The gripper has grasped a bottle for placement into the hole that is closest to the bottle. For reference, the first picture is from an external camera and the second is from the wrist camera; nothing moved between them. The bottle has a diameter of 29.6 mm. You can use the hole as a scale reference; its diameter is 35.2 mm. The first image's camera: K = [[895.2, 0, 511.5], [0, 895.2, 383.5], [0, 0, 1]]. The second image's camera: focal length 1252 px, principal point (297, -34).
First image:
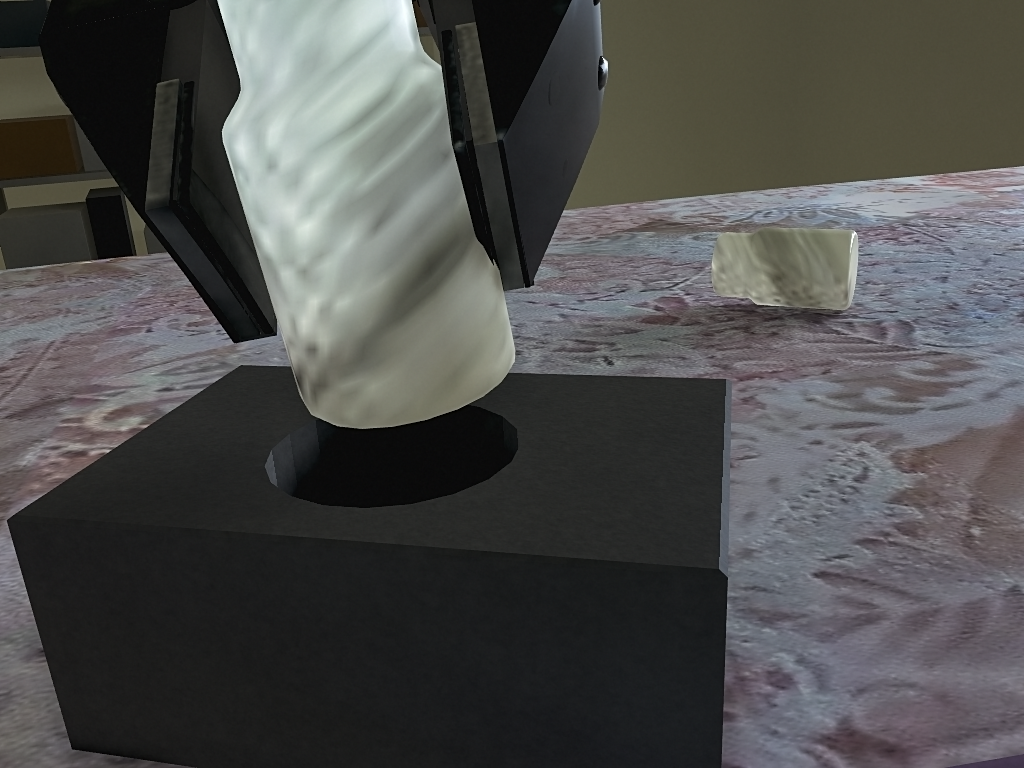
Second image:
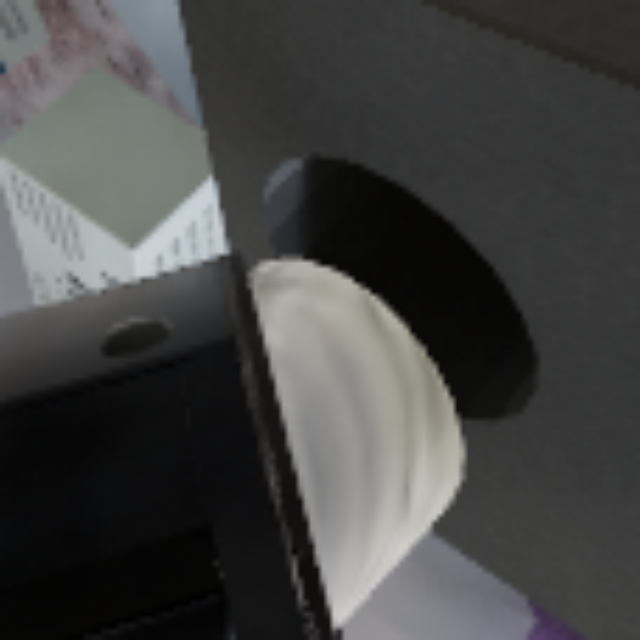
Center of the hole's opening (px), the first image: (394, 447)
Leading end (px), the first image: (413, 386)
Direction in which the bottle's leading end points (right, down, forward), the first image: [0.19, 0.91, 0.37]
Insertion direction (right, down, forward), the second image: [0.62, -0.52, 0.58]
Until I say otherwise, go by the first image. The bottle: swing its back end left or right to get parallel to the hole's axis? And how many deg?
7.8° right
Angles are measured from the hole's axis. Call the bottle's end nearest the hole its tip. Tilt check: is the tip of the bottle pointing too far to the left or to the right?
right
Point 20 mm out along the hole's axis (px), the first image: (379, 310)
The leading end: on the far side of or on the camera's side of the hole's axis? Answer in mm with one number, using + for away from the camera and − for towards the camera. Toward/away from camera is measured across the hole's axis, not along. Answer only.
0
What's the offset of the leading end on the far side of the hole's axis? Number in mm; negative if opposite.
0
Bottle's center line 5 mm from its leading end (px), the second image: (325, 404)
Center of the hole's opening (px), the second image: (391, 291)
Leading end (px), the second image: (357, 374)
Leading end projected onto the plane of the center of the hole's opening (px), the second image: (405, 317)
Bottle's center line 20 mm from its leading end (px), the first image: (378, 246)
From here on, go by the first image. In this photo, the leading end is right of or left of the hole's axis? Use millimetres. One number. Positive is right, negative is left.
3
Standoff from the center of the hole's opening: 9 mm
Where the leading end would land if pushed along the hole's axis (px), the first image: (418, 443)
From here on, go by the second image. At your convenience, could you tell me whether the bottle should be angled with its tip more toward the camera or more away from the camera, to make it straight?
Toward
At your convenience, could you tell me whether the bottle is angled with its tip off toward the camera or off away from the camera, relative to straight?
Away
